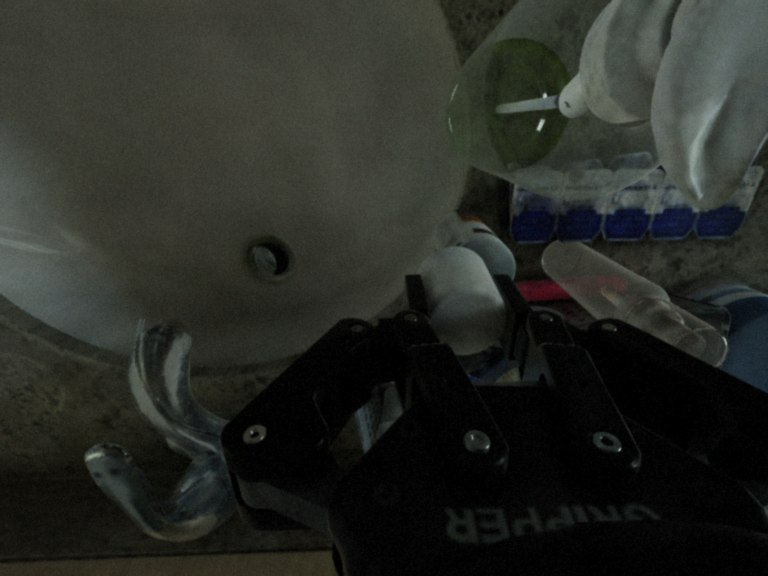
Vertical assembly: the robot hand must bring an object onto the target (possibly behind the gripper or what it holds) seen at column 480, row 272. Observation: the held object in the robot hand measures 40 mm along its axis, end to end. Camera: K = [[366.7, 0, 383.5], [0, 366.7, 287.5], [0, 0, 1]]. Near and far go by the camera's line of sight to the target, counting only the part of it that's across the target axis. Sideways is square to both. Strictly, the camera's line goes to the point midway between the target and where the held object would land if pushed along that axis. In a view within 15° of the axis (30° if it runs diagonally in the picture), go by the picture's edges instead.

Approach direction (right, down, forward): [0.05, -0.38, 0.92]
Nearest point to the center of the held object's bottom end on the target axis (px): x=482, y=275
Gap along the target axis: 4 mm
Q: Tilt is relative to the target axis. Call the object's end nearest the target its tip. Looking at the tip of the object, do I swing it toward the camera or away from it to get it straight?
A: Away
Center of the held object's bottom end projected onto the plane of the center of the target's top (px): x=450, y=275
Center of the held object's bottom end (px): x=451, y=278
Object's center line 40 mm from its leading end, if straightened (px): x=463, y=314
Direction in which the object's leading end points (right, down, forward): [0.02, -0.48, 0.88]
